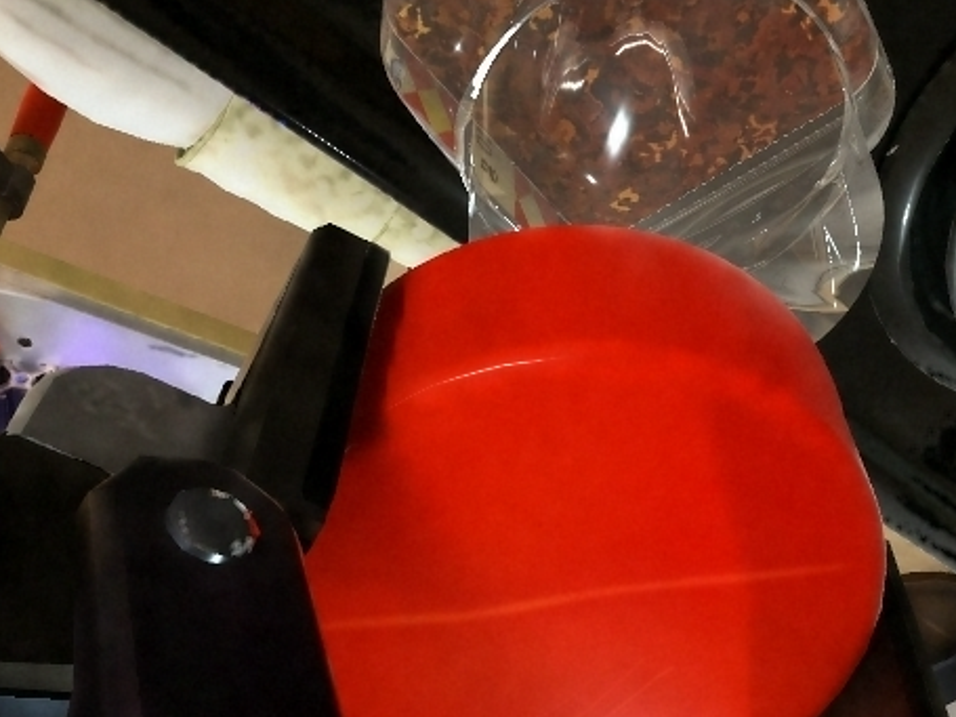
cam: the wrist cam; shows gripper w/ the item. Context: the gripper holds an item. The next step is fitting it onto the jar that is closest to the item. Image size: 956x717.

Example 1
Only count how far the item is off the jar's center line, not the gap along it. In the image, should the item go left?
No
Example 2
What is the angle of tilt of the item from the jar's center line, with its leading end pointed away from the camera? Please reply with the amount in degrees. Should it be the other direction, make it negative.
16
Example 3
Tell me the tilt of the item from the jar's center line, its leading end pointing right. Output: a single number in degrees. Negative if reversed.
-1
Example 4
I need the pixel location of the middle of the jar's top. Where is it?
[677, 259]
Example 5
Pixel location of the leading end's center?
[573, 477]
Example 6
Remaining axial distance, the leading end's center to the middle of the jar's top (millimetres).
31.8 mm
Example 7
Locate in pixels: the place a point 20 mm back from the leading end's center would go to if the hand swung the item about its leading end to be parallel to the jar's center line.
[586, 647]
